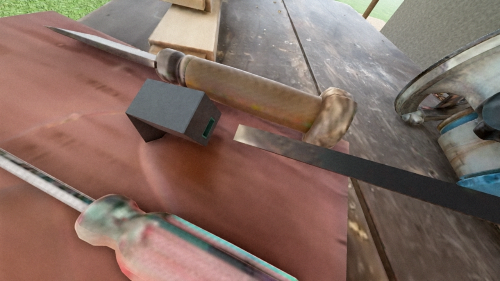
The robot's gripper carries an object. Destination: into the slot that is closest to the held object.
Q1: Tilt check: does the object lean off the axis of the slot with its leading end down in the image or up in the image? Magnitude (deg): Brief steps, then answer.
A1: Leading end at [236, 132]
50 mm back along its center line: [345, 164]
If it were straight, that would be at [345, 166]
The difference has a component of 1.1 px up in the image
At about 2.46 px/mm, that's 1.1 / 2.46 = 0.4 mm
Its tail end leans asin(0.4 / 50) = 0° that way
=> 0 degrees

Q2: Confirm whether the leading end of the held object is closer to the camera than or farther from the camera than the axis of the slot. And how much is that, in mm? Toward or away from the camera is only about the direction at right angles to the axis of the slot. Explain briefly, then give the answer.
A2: Leading end at [236, 132], slot at [208, 127]
Gap along the axis ≈ 15.6 mm
Pushed straight in, it lands at [210, 124]
Its miss has a component of 0.9 px farther from the camera
Scale that way ≈ 1.08 px/mm
Offset = 0.9 / 1.08 = 0.8 mm
=> 0.8 mm farther

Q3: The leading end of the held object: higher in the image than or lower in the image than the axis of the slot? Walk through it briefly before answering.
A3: Leading end at [236, 132], slot at [208, 127]
Gap along the axis ≈ 15.6 mm
Pushed straight in, it lands at [210, 124]
Its miss has a component of 4.3 px up in the image
Scale that way ≈ 1.88 px/mm
Offset = 4.3 / 1.88 = 2.3 mm
=> Higher

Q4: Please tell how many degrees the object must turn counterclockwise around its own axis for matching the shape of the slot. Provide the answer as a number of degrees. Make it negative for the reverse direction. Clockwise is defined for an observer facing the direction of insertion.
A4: -4
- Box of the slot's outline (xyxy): [202, 118, 214, 137]
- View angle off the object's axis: 68 degrees
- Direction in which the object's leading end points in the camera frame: [-0.92, -0.29, 0.28]
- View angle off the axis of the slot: 56 degrees
